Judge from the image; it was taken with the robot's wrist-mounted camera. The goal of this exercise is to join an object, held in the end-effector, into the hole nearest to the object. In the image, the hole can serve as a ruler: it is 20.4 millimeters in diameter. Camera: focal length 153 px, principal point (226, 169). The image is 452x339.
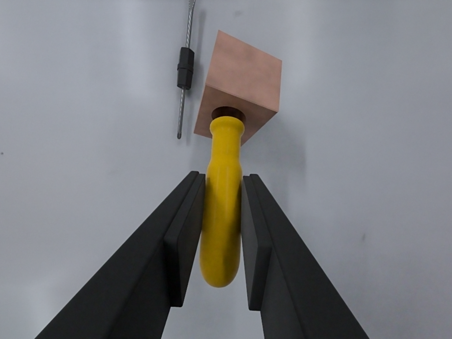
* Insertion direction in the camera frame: [0.15, -0.94, 0.29]
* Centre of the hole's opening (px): (228, 118)
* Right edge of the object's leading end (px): (244, 127)
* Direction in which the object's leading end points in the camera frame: [0.05, -0.95, 0.30]
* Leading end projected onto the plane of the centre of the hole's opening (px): (228, 116)
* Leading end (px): (227, 125)
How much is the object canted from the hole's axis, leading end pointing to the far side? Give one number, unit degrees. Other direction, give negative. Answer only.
+0.8
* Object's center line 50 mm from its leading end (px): (221, 218)
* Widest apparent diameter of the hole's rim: 35 px
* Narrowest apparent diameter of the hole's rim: 21 px
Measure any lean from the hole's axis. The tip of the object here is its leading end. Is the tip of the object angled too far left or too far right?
Too far left
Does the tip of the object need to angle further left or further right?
Further right
